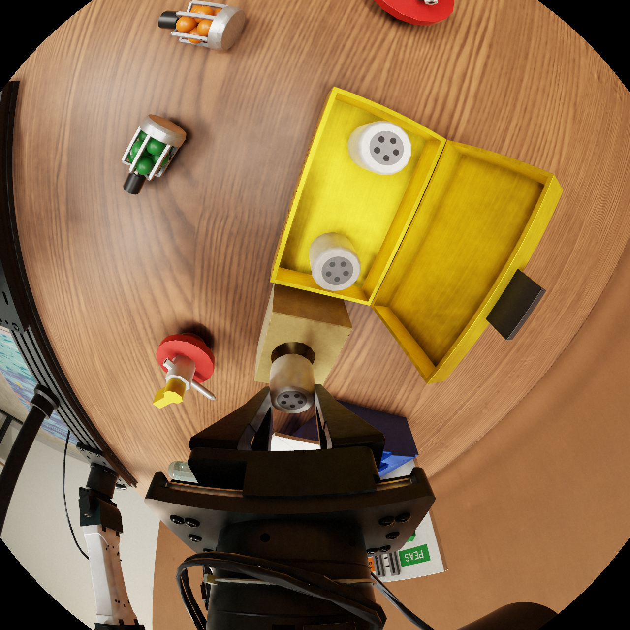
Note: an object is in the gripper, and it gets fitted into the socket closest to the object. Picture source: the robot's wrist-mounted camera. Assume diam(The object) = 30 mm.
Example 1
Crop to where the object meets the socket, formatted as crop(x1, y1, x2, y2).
crop(230, 310, 340, 420)
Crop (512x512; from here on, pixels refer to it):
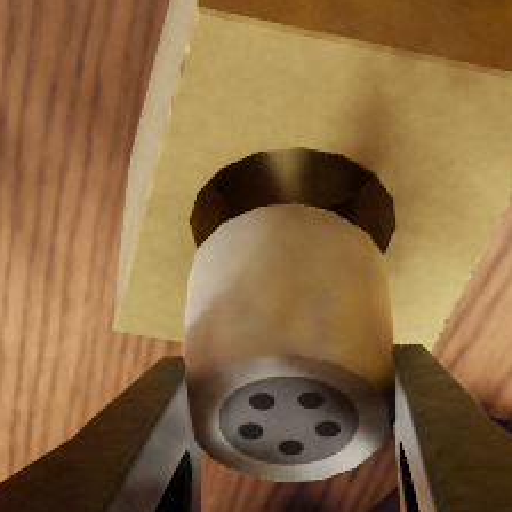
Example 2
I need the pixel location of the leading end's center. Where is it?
(290, 272)
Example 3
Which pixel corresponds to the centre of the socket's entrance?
(293, 224)
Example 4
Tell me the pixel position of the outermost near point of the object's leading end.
(287, 198)
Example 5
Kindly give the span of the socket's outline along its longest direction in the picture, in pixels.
207 px
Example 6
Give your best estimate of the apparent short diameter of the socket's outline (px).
145 px
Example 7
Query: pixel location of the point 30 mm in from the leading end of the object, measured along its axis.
(288, 422)
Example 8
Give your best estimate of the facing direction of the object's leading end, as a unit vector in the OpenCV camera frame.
[-0.06, -0.52, 0.85]
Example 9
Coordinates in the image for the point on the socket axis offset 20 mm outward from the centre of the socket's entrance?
(297, 326)
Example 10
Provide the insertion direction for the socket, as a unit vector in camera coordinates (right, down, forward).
[-0.09, -0.59, 0.80]
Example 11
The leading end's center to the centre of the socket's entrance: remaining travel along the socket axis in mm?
3.1 mm
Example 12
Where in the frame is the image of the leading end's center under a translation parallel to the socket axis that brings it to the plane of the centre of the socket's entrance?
(289, 257)
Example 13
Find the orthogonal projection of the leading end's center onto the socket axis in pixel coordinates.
(293, 239)
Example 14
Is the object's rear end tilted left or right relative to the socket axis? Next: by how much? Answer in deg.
Left, 2°
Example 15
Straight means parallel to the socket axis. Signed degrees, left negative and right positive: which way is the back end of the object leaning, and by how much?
-2°
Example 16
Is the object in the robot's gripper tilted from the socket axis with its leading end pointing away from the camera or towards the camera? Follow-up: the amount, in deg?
Away, 4°
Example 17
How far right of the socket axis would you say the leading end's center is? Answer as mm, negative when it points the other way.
-0.8
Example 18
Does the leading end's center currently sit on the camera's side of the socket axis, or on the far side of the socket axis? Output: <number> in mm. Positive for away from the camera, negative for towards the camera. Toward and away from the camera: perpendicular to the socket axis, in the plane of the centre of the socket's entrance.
+7.2
